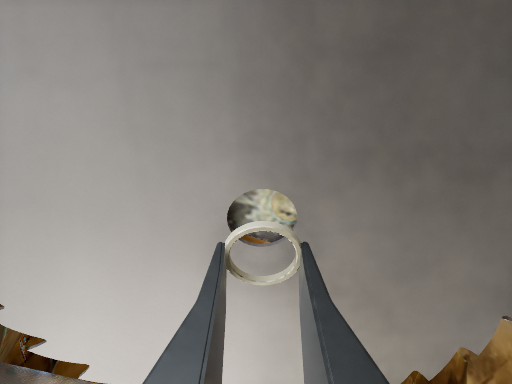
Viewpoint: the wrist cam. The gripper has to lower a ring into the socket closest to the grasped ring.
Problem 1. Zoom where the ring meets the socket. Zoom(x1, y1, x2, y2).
zoom(190, 160, 330, 300)
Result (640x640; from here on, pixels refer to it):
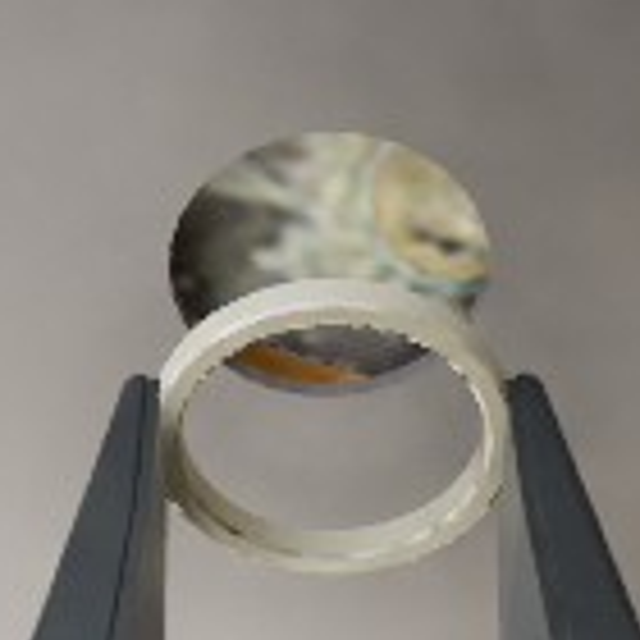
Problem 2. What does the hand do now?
It's lined up and straight, so slide it straight in.
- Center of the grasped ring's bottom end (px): [332, 420]
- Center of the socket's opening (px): [329, 270]
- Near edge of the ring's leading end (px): [327, 277]
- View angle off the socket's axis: 35 deg
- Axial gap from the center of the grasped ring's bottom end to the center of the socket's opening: 22 mm
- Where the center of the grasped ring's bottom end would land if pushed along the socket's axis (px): [327, 273]
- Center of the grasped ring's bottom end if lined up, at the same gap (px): [334, 417]
